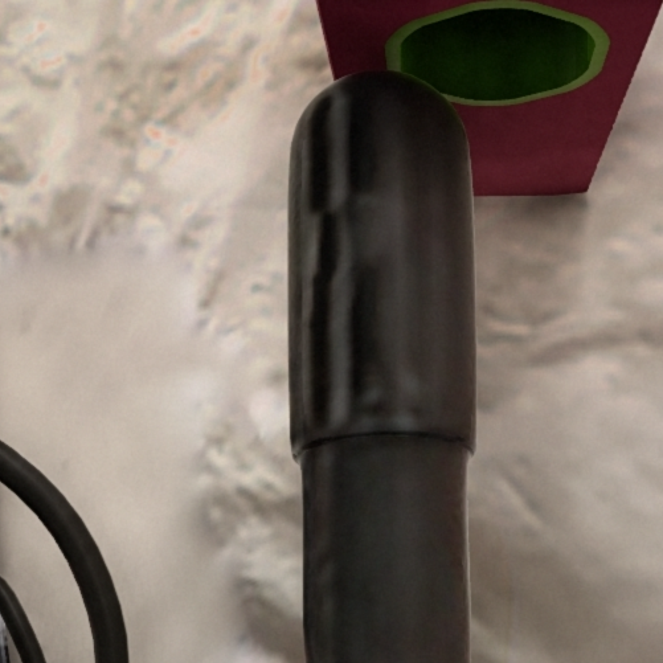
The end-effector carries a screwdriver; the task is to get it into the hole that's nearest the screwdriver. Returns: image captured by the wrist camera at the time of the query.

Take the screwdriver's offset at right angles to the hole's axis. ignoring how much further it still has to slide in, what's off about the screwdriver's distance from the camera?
it's too close
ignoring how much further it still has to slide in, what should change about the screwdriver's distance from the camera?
make it farther
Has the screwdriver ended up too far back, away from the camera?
No
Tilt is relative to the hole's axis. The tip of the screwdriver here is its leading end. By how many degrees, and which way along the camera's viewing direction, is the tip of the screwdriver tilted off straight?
9.4° away from the camera
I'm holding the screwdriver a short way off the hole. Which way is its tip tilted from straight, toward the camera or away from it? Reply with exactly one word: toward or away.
away
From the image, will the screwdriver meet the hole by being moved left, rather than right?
No
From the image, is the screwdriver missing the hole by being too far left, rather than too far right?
Yes
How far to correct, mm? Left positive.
-13.2 mm
